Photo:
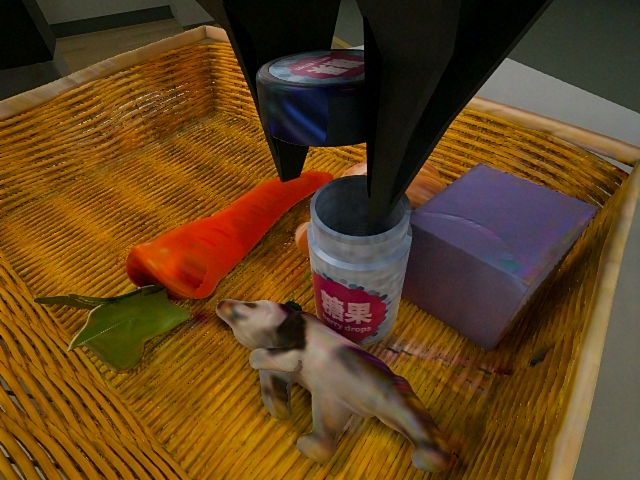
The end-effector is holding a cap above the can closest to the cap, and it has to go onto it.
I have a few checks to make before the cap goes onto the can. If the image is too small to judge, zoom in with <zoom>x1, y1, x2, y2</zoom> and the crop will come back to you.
<zoom>180, 20, 460, 300</zoom>
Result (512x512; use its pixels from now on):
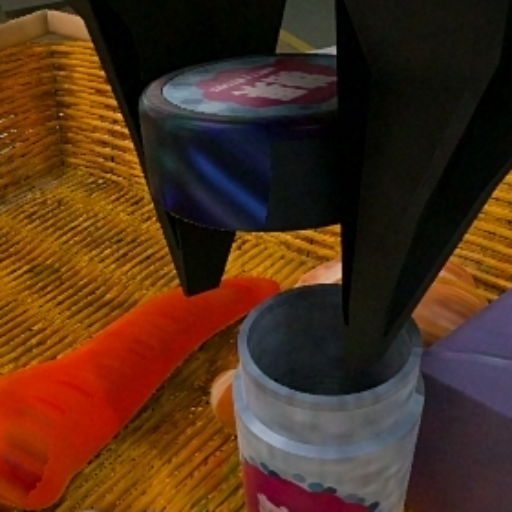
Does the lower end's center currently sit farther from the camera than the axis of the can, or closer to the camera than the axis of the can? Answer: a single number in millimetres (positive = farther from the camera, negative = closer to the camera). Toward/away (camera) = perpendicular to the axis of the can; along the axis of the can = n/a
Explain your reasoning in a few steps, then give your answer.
Lower end at (277, 178), can at (328, 337)
Gap along the axis ≈ 32.3 mm
Pushed straight on, it lands at (281, 310)
Its miss has a component of 27.2 px farther from the camera
Scale that way ≈ 2.84 px/mm
Offset = 27.2 / 2.84 = 9.6 mm
Answer: +9.6
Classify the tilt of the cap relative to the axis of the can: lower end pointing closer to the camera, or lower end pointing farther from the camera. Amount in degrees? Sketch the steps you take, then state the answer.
Lower end at (277, 178)
10 mm back along its center line: (276, 124)
If it were straight, that would be at (276, 126)
The difference has a component of 2.6 px farther from the camera
At about 2.33 px/mm, that's 2.6 / 2.33 = 1.1 mm
Its rear end leans asin(1.1 / 10) = 6° that way, so its lower end points closer to the camera
Answer: Closer, 6 degrees
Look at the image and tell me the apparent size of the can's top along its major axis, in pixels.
184 px
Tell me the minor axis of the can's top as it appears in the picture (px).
119 px
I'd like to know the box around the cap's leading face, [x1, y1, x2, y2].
[150, 136, 407, 233]
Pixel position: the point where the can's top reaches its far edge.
(326, 282)
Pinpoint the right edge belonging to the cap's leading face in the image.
(406, 174)
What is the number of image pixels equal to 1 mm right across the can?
4.6
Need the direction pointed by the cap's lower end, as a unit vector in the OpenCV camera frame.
[0.05, 0.77, 0.63]
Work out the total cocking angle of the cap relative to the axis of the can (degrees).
6 degrees
